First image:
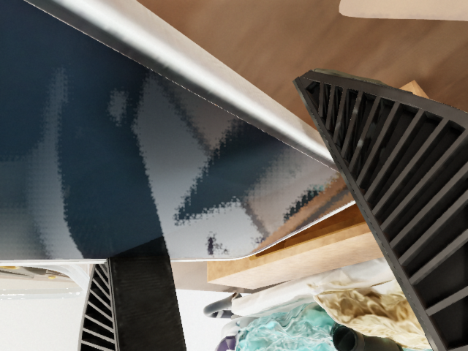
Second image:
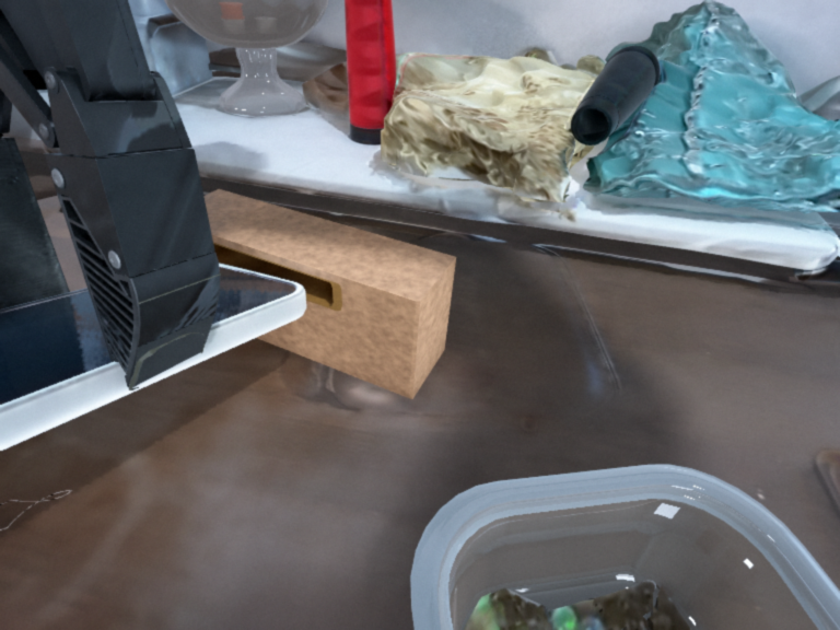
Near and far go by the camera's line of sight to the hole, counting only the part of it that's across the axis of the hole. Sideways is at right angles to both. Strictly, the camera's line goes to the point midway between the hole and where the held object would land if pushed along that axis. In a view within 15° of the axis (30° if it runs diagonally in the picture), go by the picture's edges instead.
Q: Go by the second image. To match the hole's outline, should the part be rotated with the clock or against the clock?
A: with
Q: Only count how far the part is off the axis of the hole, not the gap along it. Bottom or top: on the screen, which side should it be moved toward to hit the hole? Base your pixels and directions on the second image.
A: top
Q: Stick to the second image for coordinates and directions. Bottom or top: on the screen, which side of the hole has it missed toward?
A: bottom
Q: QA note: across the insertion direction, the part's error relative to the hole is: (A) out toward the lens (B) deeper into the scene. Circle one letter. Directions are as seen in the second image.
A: A
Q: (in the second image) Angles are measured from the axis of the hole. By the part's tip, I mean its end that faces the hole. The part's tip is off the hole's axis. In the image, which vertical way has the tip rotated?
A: Down
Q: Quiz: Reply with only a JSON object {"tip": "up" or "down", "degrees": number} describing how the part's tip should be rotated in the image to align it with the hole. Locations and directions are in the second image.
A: {"tip": "up", "degrees": 14}
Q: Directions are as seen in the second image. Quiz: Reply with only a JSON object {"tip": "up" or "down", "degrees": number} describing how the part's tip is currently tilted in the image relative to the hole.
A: {"tip": "down", "degrees": 14}
